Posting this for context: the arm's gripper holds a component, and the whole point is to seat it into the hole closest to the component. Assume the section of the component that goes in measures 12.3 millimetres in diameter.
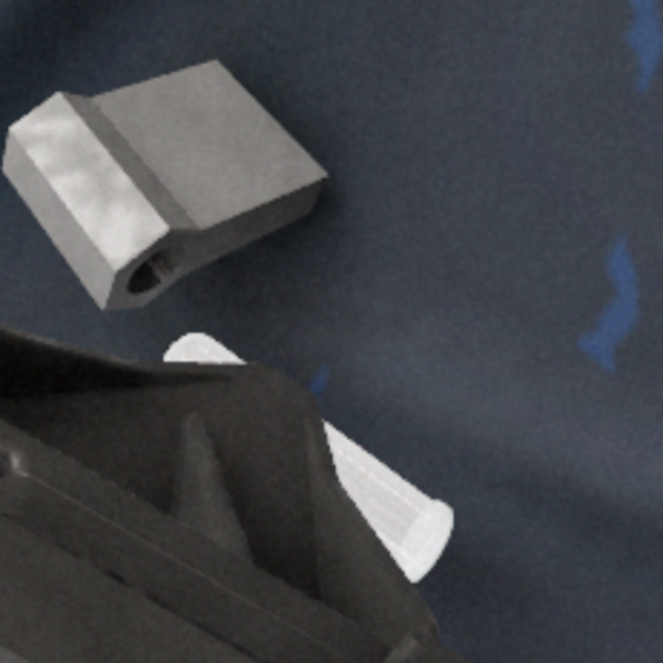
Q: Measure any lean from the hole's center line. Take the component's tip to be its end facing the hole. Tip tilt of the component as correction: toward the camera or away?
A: As correction, the tip should be tilted 17° away from the camera.
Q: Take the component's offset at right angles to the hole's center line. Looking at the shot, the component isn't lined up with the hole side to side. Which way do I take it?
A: Right
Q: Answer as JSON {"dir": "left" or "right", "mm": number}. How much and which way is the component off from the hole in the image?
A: {"dir": "left", "mm": 6.8}
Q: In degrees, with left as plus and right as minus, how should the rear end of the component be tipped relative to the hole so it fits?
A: +17°
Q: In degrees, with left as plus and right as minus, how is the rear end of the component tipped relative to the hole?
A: -17°
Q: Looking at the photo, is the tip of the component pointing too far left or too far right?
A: It's pointing too far left.
